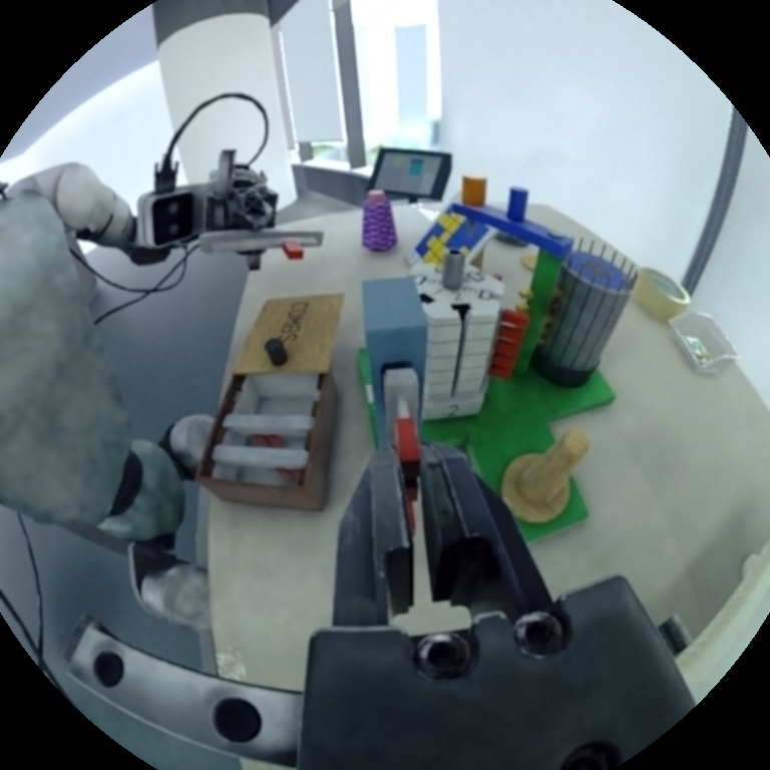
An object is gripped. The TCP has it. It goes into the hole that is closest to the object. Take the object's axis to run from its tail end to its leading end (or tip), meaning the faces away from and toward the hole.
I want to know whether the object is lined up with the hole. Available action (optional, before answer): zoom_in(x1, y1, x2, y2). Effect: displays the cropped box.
zoom_in(280, 300, 530, 550)
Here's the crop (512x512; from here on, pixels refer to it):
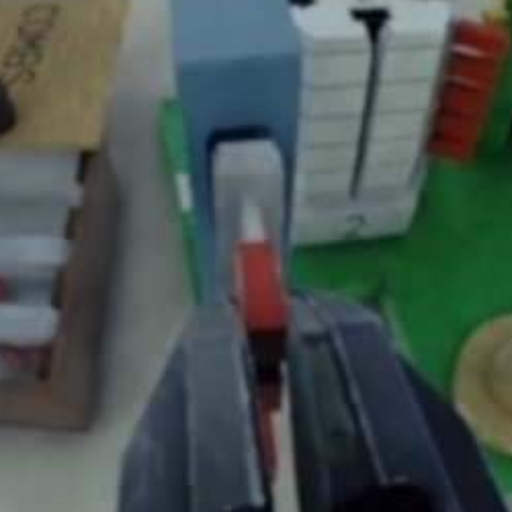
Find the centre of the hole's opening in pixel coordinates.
(242, 252)
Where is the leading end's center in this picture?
(246, 296)
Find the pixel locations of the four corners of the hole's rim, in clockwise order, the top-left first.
(204, 130), (273, 123), (266, 328), (222, 332)
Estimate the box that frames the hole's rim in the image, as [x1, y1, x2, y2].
[204, 123, 273, 332]
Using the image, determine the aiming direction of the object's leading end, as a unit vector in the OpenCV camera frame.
[-0.05, -0.58, 0.81]
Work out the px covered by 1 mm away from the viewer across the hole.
2.3
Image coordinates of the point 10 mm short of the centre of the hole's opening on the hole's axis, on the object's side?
(247, 289)
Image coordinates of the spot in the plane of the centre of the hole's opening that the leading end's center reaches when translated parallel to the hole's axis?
(240, 249)
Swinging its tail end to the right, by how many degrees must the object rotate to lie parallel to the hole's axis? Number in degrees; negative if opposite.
0
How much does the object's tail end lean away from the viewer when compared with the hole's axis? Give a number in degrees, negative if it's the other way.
-14
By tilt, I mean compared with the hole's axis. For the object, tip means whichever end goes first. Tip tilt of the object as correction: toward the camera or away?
As correction, the tip should be tilted 14° toward the camera.
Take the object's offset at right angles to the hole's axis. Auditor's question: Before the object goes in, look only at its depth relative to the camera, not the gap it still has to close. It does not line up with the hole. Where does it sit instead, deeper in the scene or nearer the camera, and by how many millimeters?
Nearer the camera, 1.5 mm
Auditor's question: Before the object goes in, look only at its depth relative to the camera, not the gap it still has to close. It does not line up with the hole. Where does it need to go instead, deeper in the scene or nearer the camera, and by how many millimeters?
Deeper in the scene, 1.5 mm
